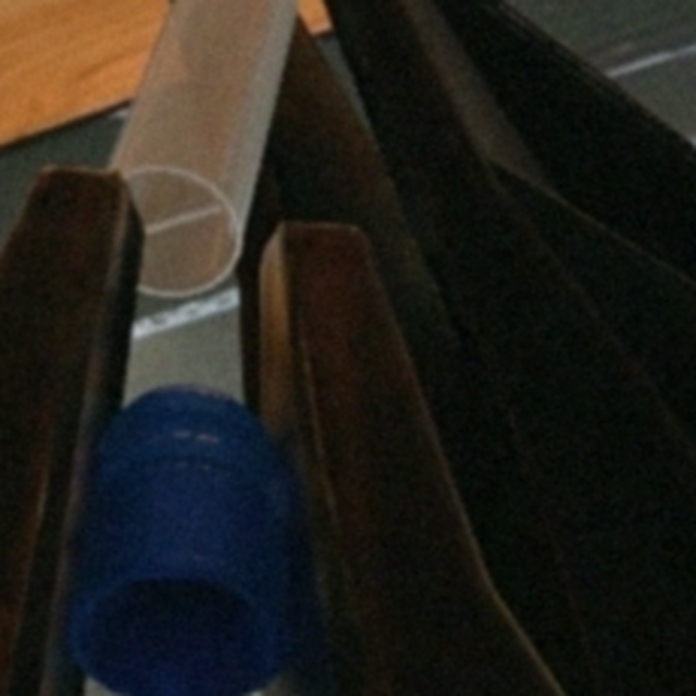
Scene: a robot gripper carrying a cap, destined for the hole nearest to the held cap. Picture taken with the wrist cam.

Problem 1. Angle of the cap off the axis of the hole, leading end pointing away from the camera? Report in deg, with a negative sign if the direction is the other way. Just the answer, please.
-4
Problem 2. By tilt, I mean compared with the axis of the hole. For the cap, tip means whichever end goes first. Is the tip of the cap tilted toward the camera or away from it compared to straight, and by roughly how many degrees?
Toward the camera, 4°
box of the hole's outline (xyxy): [92, 170, 235, 292]
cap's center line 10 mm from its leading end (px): (181, 553)
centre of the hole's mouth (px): (163, 233)
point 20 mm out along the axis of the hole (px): (113, 391)
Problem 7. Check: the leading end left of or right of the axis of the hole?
right
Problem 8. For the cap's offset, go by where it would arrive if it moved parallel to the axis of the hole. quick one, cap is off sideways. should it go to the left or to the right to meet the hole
to the left
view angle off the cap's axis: 45 degrees
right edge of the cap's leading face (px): (270, 451)
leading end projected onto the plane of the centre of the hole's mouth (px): (241, 221)
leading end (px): (187, 435)
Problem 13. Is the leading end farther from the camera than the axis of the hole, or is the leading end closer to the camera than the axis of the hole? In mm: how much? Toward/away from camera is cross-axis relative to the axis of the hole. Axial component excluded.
3.1 mm closer
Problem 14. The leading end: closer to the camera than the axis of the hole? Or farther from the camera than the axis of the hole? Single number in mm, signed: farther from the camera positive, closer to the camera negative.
-3.1
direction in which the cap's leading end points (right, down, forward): [0.10, -0.62, 0.78]
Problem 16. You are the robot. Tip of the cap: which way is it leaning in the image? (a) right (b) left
b
